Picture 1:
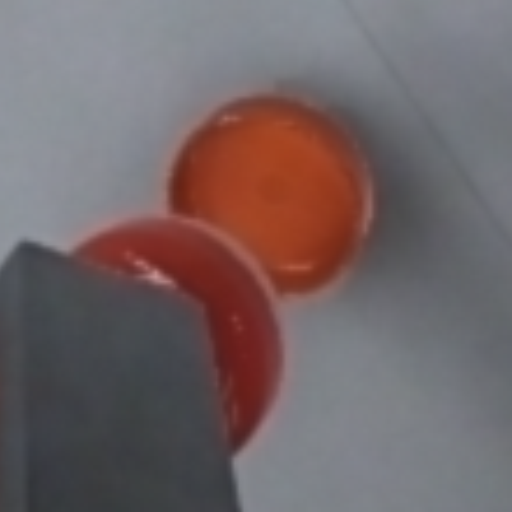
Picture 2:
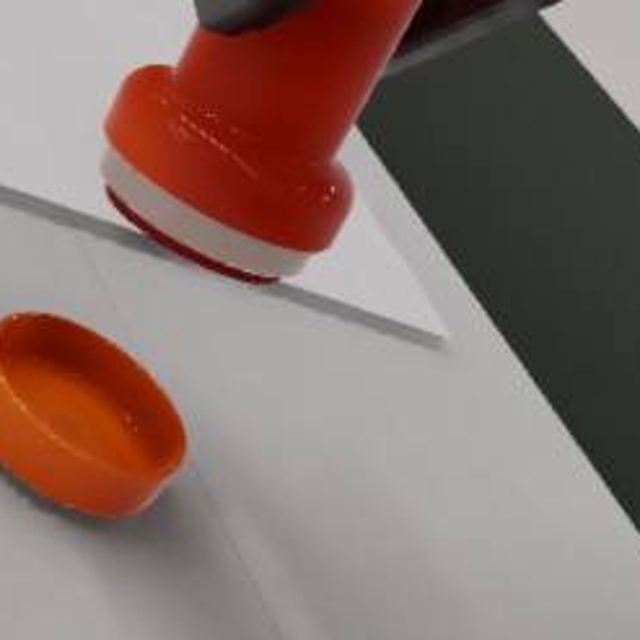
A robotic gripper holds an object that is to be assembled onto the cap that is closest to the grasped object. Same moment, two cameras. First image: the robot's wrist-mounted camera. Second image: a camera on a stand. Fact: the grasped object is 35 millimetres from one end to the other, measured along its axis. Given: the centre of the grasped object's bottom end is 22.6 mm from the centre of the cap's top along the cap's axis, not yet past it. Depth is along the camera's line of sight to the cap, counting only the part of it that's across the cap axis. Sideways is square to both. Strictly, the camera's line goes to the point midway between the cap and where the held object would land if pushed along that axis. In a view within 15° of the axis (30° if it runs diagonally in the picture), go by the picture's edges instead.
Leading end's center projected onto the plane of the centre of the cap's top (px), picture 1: (247, 215)
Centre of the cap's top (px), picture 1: (262, 210)
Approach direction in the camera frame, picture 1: [0.24, -0.27, 0.93]
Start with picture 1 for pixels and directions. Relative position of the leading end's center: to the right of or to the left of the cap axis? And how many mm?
1.2 mm left
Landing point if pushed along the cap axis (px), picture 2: (77, 385)
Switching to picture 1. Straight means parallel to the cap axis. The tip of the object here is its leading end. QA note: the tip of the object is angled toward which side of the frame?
Right
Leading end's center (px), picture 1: (191, 314)
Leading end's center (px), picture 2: (194, 229)
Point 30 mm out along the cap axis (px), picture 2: (252, 182)
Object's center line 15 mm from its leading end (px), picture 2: (263, 97)
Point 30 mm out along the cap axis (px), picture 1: (186, 348)
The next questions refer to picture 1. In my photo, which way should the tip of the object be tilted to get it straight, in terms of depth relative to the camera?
Toward the camera
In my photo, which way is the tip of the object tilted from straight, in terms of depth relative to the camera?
Away from the camera
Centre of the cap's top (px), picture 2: (92, 391)
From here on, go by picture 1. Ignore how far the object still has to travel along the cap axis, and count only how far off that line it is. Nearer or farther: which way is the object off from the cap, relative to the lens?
Farther
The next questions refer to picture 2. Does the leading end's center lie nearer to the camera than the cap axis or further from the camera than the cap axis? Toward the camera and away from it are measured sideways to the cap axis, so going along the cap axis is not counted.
Nearer
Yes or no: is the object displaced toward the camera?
Yes
